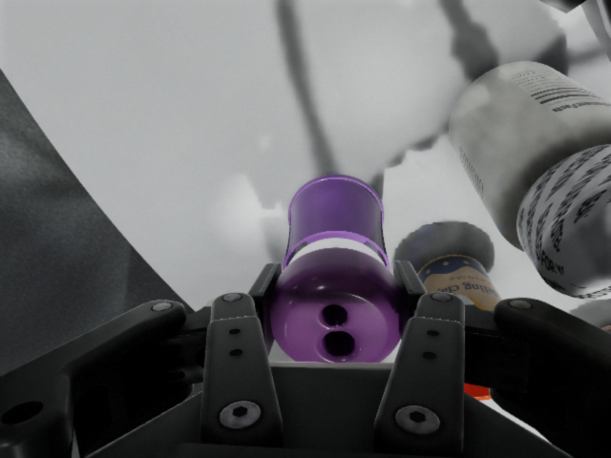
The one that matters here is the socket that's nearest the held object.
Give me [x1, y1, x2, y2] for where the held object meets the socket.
[190, 160, 420, 390]
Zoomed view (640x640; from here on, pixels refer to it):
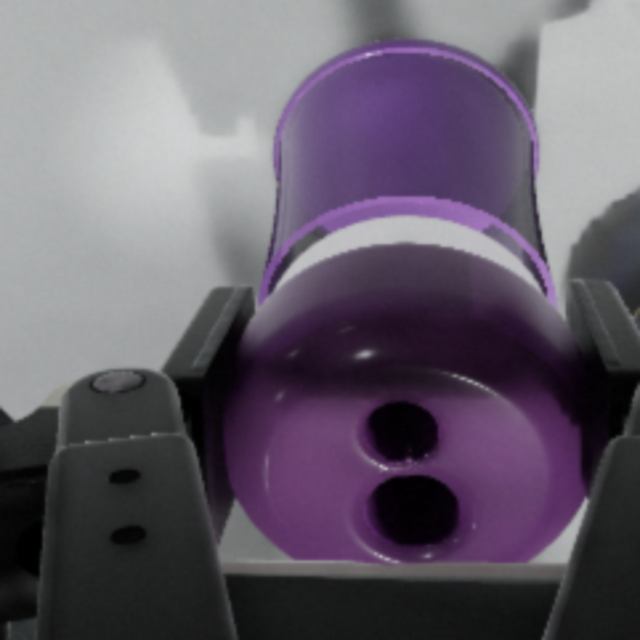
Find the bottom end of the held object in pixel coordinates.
(407, 341)
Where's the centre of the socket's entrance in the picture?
(406, 315)
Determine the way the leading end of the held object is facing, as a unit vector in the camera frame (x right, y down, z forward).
[0.07, -0.46, 0.89]
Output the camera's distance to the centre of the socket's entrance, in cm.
16.3 cm
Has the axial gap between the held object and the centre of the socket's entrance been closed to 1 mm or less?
no
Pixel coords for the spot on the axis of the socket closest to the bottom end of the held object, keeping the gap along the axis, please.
(406, 354)
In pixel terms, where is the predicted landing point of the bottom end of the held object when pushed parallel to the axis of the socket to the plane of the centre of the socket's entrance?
(407, 302)
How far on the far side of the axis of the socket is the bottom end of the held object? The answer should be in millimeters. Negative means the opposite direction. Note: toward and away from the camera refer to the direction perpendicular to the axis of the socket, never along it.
-2.5
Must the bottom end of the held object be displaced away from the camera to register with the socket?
yes
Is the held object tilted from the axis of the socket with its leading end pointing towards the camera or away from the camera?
away
